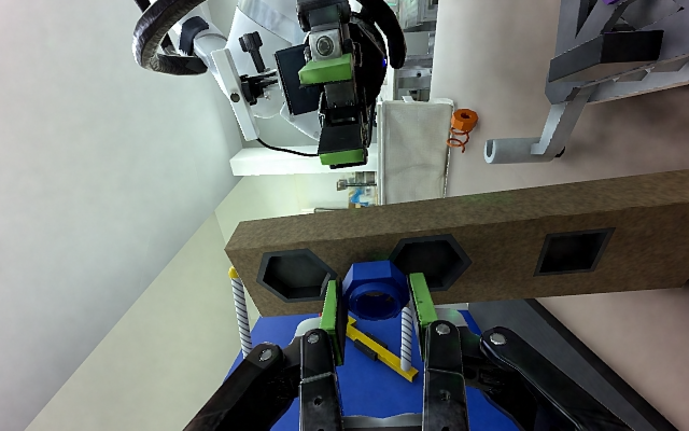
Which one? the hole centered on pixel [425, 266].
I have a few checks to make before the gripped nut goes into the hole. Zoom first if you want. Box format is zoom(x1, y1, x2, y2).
zoom(200, 120, 510, 430)
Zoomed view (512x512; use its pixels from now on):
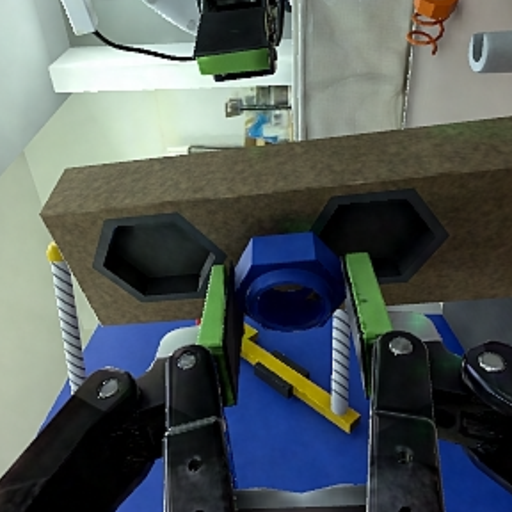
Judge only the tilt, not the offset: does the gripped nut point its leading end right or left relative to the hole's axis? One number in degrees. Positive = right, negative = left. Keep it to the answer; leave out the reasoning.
0
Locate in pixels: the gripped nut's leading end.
x=287, y=269
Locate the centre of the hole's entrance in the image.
x=372, y=242
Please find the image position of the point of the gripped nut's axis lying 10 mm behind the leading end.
x=289, y=292
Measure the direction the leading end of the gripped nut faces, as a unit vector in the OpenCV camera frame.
[0.04, -0.57, 0.82]
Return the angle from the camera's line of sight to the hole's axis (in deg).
47
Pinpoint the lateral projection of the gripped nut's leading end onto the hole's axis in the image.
x=378, y=265
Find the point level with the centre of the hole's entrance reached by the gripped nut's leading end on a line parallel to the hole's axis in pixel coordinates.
x=286, y=246
